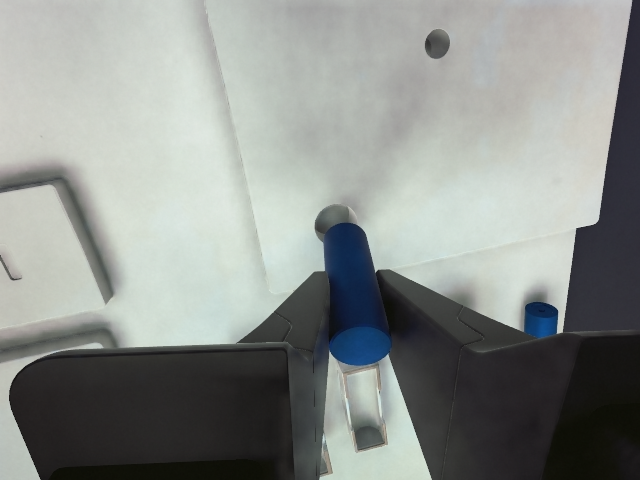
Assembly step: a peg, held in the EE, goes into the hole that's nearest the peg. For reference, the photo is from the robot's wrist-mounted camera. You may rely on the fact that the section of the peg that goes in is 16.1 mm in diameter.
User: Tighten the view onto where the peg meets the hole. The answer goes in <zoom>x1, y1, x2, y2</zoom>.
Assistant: <zoom>230, 180, 430, 380</zoom>
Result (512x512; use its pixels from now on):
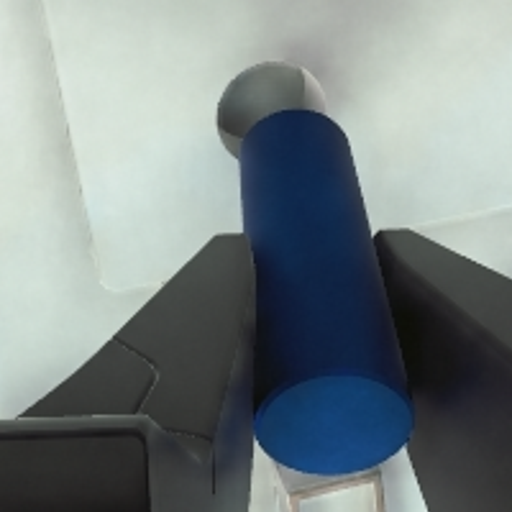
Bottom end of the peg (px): (294, 154)
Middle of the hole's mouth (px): (271, 115)
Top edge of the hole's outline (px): (272, 61)
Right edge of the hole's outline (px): (326, 112)
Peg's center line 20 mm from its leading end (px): (308, 242)
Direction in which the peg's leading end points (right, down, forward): [-0.02, -0.54, 0.84]
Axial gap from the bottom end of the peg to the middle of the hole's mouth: 12.7 mm
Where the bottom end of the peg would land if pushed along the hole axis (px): (275, 126)

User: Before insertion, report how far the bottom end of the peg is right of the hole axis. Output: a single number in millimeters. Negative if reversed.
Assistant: 0.6

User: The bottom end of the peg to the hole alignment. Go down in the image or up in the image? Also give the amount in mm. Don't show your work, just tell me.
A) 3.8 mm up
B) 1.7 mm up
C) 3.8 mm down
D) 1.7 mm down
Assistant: B

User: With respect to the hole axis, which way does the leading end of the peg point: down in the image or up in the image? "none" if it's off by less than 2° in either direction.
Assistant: Up

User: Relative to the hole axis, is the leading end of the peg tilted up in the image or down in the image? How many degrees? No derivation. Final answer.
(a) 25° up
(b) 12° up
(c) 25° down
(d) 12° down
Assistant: b

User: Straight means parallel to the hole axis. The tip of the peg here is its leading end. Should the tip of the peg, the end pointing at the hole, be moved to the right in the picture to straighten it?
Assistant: No
